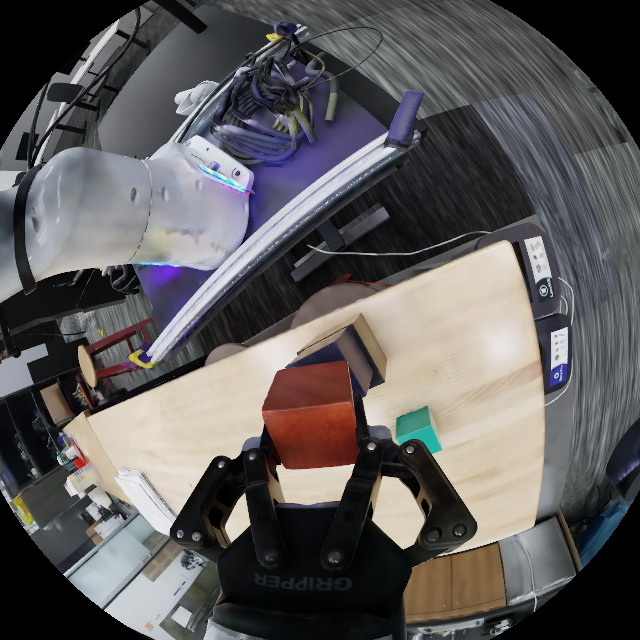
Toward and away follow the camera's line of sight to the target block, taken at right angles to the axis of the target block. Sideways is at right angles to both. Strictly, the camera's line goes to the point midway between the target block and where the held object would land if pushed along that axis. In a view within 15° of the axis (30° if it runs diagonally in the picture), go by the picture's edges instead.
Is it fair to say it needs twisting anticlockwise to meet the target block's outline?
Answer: Yes

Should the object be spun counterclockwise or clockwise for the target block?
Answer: Counterclockwise

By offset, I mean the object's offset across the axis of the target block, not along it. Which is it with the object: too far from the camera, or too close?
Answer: Too far from the camera, 3 mm.

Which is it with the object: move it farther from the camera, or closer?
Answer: Move it closer to the camera, 3 mm.

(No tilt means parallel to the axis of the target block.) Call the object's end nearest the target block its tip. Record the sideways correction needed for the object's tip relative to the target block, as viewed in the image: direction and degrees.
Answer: Right, 15.3°
